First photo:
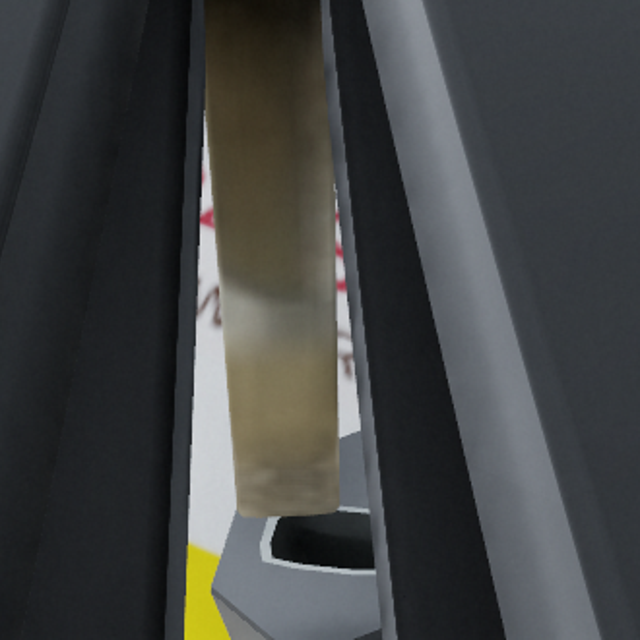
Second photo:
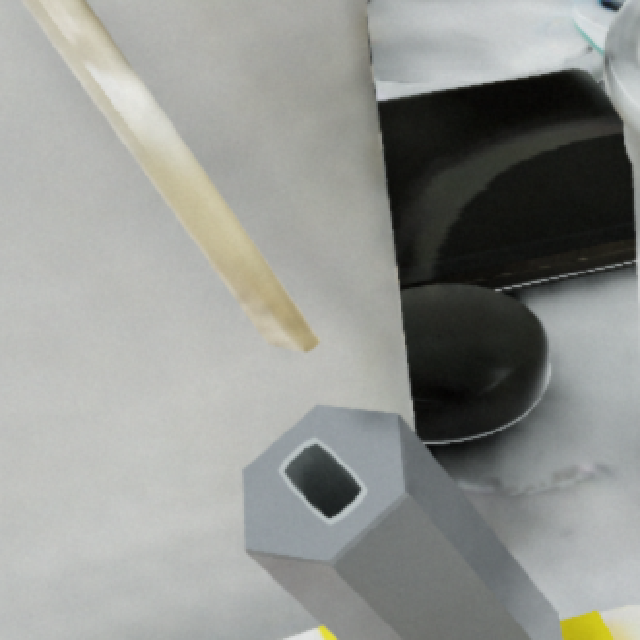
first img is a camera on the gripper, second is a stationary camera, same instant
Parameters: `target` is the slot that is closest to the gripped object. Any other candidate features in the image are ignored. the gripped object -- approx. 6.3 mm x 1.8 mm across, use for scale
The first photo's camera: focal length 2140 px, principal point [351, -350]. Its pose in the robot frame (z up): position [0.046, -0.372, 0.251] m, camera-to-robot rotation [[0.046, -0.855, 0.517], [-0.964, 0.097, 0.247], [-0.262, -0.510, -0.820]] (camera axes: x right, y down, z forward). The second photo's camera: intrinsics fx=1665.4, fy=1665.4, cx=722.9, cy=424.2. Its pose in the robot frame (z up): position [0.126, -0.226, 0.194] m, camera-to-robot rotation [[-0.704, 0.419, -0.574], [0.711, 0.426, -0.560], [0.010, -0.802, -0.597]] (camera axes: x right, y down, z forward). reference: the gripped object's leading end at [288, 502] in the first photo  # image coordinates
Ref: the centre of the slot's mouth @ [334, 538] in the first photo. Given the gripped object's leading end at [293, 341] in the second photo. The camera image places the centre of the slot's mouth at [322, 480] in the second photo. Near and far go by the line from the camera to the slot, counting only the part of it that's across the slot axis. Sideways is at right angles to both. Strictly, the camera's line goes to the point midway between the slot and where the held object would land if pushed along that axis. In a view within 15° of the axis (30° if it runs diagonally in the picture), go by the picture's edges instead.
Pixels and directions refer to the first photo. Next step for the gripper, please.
Tilt the gripped object's rear end 9° left and 12° farther from the camera, pivoting on its leading end. Turn it 17° clockwise, as seen from its rear end. Move the gripped object 1.9 mm right and 5.8 mm farther from the camera. Then guide it straight in.
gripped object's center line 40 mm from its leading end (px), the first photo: [269, 105]
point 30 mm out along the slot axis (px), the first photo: [222, 235]
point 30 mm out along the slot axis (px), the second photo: [127, 266]
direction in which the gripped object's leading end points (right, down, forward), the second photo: [0.37, 0.71, 0.60]
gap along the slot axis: 12.7 mm
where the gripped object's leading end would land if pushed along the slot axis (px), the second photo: [363, 425]
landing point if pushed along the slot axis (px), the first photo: [334, 622]
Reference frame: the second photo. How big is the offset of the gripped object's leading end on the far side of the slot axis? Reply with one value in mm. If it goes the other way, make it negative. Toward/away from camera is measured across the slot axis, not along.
1.9
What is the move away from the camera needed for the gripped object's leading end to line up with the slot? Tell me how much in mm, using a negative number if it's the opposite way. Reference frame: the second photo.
-1.9
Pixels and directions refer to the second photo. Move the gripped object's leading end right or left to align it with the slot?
left
